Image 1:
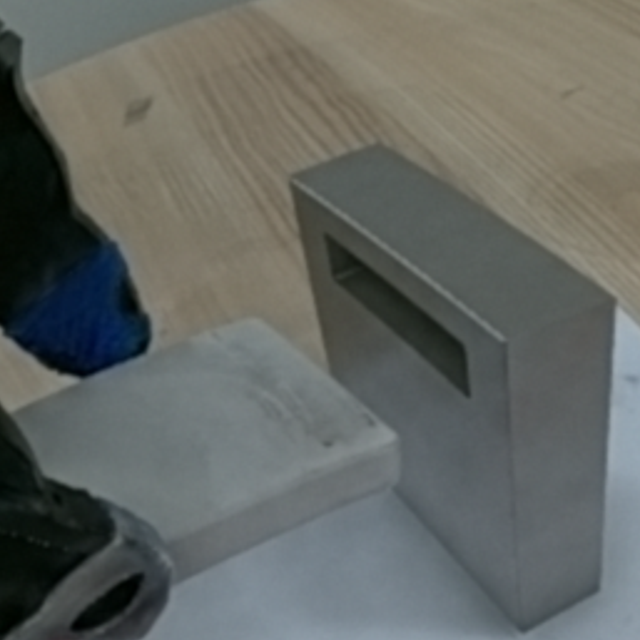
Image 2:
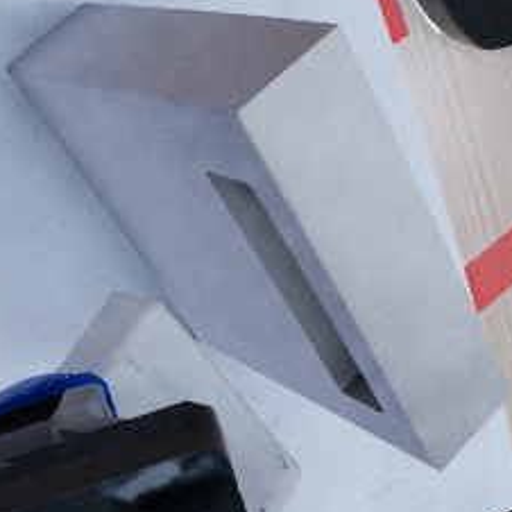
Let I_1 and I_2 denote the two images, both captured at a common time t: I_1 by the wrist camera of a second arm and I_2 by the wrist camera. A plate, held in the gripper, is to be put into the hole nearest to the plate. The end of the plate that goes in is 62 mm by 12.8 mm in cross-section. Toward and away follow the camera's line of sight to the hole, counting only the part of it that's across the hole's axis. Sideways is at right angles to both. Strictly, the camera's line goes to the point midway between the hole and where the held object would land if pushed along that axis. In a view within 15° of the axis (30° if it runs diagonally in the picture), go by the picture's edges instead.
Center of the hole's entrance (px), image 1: (391, 307)
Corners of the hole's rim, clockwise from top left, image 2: (203, 169), (250, 184), (387, 416), (341, 392)
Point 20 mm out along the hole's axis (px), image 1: (309, 344)
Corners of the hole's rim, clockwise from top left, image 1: (322, 229), (466, 345), (471, 401), (332, 279)
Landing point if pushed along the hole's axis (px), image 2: (291, 313)
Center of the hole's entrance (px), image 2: (301, 300)
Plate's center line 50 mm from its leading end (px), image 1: (112, 478)
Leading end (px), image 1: (327, 391)
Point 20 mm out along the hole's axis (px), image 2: (231, 369)
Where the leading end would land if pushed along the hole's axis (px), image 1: (412, 351)
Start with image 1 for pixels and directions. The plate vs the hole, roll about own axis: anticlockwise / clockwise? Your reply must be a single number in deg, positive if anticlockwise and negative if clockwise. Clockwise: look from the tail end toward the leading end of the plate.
-1
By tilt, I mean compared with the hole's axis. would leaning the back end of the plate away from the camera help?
yes
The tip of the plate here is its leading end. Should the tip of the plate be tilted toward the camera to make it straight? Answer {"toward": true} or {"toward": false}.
{"toward": true}
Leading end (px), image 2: (220, 384)
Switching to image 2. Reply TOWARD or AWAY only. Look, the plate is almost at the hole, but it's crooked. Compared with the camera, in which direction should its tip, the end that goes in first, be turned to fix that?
TOWARD
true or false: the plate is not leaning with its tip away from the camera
false
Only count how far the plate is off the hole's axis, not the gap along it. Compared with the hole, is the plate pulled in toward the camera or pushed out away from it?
Pushed out
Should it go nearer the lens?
Yes
